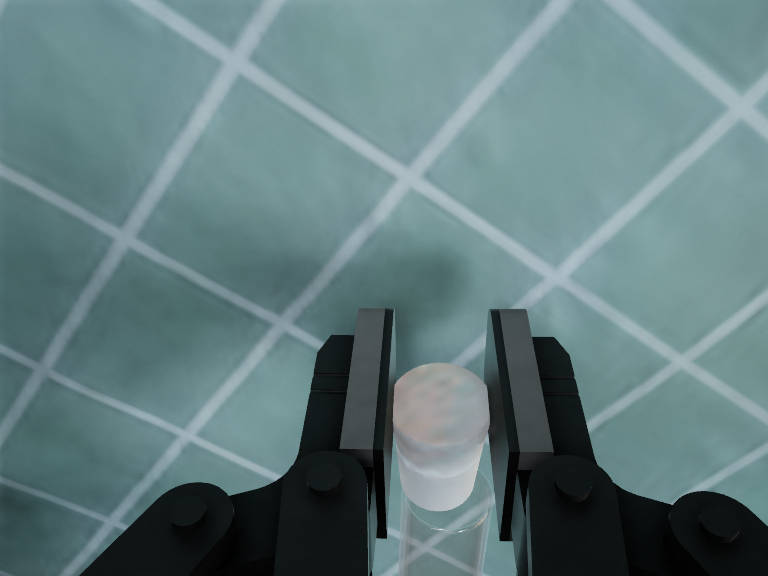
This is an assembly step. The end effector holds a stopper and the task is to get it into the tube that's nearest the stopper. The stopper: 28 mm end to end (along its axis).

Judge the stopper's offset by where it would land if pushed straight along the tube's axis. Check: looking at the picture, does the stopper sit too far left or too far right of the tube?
Too far left

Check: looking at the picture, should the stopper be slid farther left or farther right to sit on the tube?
Farther right

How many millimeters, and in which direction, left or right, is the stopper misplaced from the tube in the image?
2.4 mm, left

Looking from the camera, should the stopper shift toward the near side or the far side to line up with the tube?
Near side

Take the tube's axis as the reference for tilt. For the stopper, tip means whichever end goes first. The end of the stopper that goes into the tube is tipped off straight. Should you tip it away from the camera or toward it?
toward

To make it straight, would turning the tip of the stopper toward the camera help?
Yes

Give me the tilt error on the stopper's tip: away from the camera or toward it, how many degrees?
Away from the camera, 8.2°
